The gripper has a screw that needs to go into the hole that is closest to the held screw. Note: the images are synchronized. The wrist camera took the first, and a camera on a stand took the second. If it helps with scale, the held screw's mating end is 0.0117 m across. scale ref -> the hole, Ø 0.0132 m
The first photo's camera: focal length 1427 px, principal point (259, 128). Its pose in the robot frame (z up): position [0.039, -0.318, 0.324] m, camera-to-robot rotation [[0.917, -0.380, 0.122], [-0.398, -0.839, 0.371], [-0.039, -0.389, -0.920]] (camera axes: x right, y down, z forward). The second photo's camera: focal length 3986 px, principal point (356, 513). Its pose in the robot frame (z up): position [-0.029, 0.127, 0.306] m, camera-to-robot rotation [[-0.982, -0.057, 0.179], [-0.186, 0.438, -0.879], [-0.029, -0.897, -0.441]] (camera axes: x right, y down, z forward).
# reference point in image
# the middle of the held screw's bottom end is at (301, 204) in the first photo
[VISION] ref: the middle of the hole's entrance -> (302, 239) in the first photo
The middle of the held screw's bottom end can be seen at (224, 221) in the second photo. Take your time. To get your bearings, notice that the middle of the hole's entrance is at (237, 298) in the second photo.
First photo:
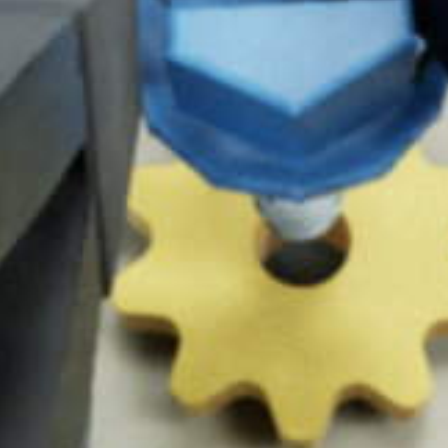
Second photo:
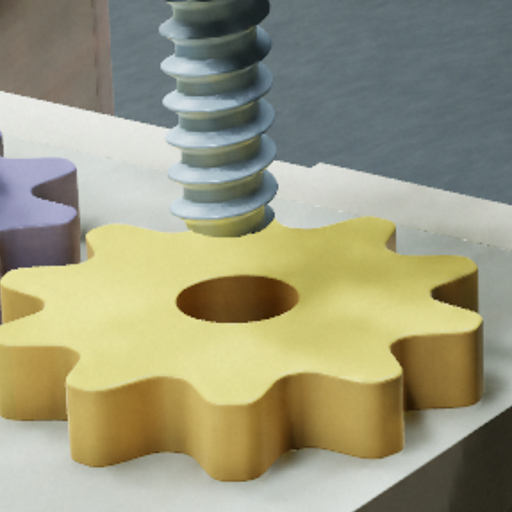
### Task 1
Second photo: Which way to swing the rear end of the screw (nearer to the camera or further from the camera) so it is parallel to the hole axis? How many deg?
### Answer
Further, 1°
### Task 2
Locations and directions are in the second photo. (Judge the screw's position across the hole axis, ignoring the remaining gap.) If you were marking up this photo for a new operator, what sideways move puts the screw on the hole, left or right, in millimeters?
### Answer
Right, 1.0 mm
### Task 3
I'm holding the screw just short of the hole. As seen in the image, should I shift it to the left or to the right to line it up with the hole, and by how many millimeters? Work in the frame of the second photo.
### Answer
To the right, 1.0 mm
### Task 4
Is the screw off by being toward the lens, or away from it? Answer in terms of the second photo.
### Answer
Toward the lens, 1.4 mm.
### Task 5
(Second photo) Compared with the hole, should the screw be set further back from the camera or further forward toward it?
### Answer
Further back
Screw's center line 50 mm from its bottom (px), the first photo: (293, 27)
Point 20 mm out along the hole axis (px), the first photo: (300, 188)
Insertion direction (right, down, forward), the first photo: [0.04, 0.39, 0.92]
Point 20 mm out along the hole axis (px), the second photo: (229, 124)
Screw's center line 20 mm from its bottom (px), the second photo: (215, 44)
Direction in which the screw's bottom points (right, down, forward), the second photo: [0.03, 0.89, 0.45]
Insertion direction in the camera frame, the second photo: [0.03, 0.90, 0.44]
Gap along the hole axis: 9.6 mm
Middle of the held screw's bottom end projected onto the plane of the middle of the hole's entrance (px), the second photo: (228, 303)
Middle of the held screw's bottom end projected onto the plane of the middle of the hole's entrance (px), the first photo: (302, 227)
